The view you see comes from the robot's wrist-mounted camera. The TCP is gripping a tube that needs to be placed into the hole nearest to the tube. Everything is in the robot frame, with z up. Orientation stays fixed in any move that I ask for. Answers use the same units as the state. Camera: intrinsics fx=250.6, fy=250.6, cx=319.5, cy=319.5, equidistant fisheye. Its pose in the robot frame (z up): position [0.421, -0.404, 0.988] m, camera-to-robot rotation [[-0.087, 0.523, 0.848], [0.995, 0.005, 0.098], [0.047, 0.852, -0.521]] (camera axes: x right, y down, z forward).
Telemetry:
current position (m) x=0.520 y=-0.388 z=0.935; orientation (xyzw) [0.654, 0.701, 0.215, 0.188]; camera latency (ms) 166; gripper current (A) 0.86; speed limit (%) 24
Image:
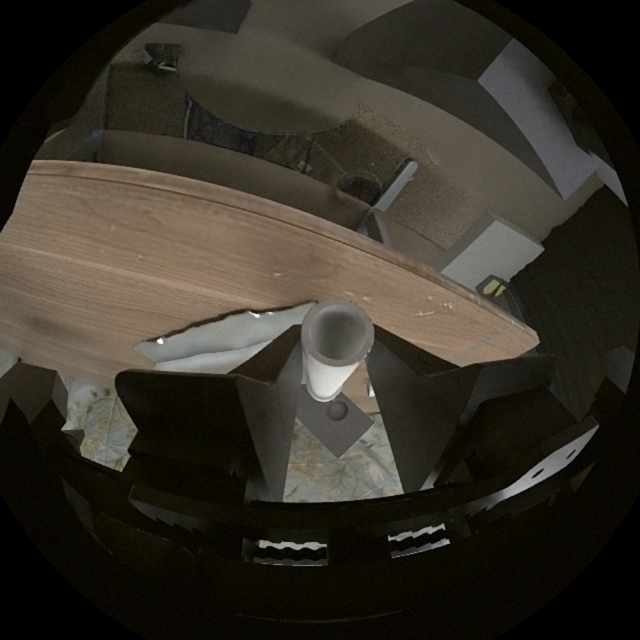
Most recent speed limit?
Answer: 24%

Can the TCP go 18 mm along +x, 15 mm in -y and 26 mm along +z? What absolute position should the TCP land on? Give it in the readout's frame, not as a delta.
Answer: x=0.538 y=-0.403 z=0.961
